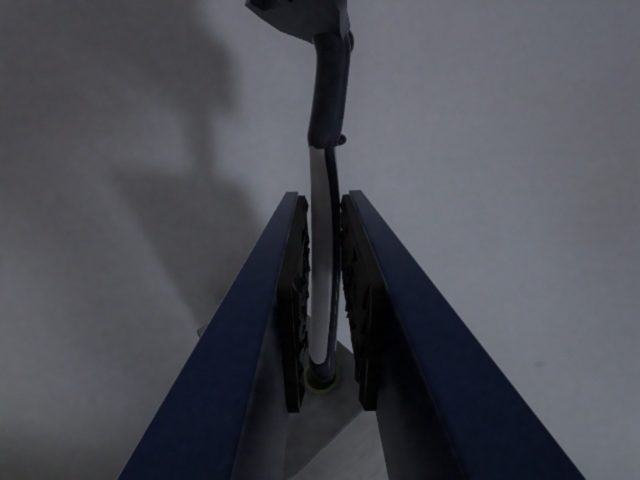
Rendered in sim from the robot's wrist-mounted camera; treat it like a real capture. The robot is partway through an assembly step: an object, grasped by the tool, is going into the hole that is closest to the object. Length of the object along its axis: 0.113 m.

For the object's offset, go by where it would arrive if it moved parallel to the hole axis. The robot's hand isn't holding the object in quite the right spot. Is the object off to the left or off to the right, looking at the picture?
It's off to the right.
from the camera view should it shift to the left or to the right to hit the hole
to the left
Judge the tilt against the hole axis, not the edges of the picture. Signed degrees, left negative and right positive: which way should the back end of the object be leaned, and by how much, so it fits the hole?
-15°
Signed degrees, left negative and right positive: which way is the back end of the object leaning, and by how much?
+15°
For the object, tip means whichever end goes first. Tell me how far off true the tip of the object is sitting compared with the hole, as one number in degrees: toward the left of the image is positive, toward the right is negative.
15°
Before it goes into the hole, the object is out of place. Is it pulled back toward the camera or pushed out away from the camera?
Pulled back
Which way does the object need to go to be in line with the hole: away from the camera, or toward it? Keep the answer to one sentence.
It needs to go away from the camera.
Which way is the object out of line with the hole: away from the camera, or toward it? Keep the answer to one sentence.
It is out of line toward the camera.
